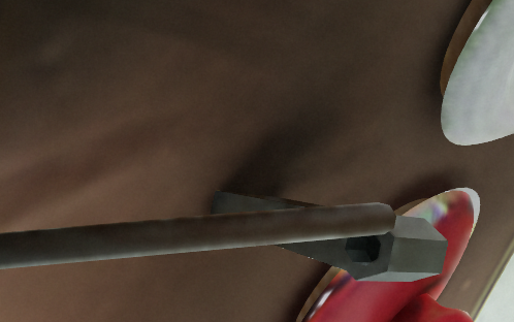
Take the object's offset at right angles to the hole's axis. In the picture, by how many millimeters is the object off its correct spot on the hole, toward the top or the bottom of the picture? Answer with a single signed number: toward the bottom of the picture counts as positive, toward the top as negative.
-6.3 mm

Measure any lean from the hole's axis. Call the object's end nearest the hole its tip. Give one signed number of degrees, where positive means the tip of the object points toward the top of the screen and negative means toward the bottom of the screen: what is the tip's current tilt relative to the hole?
4.4

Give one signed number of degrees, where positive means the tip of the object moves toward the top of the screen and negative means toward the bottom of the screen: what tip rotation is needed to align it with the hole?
-4.4

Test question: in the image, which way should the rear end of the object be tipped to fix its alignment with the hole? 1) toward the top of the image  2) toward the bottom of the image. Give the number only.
1

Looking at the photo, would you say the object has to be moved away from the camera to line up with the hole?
Yes
